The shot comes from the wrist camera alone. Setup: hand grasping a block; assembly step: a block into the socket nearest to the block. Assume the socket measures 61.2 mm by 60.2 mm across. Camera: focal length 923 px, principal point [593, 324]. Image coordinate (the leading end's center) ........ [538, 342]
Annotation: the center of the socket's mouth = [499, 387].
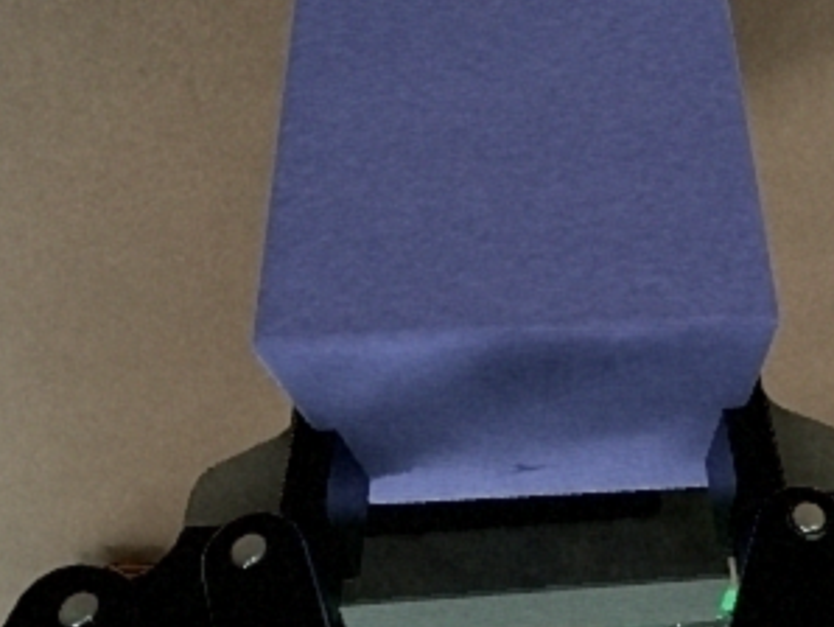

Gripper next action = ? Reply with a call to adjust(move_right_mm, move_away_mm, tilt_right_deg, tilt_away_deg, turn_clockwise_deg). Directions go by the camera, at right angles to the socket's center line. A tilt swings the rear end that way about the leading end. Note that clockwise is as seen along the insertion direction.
adjust(-9.0, 3.7, 0, 6, -1)
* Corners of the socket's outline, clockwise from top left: [360, 278], [633, 259], [662, 515], [339, 538]
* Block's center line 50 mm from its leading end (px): [519, 186]
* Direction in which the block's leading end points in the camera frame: [0.00, 0.45, 0.89]
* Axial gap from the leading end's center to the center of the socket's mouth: 20.7 mm
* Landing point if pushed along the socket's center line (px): [545, 394]
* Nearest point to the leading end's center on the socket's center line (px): [487, 334]
